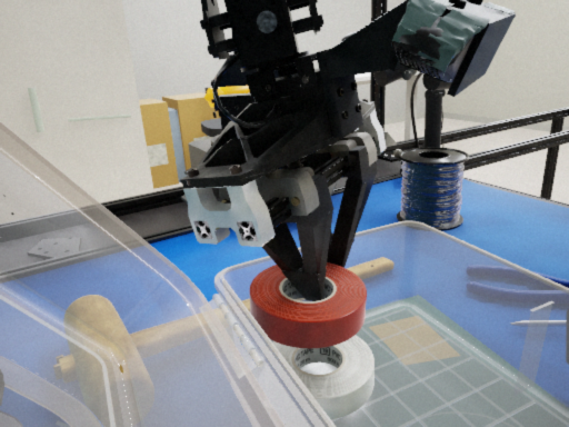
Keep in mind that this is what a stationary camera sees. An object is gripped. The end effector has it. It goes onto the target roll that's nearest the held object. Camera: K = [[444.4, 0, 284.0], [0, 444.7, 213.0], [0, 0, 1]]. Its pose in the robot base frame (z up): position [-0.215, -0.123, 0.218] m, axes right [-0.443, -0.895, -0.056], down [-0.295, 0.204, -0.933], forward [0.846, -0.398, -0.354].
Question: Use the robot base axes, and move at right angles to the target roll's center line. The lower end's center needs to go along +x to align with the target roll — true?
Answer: No
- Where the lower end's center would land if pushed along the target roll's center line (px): (309, 357)
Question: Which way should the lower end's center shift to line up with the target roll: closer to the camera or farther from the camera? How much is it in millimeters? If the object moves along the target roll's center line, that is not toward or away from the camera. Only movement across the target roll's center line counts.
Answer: 1 mm closer
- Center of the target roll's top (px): (318, 357)
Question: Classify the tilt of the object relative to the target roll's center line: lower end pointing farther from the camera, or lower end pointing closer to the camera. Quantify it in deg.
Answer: 1° farther
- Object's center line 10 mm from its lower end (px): (307, 298)
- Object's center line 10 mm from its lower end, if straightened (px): (306, 298)
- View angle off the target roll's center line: 51°
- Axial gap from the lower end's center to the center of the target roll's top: 35 mm
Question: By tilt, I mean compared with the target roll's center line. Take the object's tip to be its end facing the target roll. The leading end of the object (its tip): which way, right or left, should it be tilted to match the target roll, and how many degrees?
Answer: Right, 3°
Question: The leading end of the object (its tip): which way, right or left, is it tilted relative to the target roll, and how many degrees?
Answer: Left, 3°
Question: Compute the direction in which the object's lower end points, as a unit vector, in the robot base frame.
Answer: [0.04, 0.04, -1.00]
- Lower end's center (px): (307, 311)
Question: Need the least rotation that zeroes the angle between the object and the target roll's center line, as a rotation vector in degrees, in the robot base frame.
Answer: [-2, 2, 0]
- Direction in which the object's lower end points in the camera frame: [0.01, 0.93, 0.37]
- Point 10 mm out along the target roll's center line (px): (318, 345)
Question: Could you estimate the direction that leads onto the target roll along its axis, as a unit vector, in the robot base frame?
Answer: [0.00, 0.00, -1.00]
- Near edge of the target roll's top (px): (320, 399)
